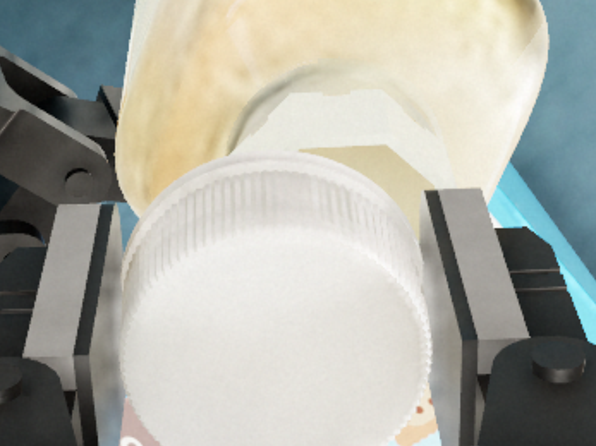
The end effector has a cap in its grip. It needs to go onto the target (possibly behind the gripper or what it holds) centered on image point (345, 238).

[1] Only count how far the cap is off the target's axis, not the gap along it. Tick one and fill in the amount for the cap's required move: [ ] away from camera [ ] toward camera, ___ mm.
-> Away from camera, 2.2 mm
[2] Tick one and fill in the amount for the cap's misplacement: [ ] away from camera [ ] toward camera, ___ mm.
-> Toward camera, 2.2 mm
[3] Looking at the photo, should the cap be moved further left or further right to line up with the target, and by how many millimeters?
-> Further right, 9.8 mm
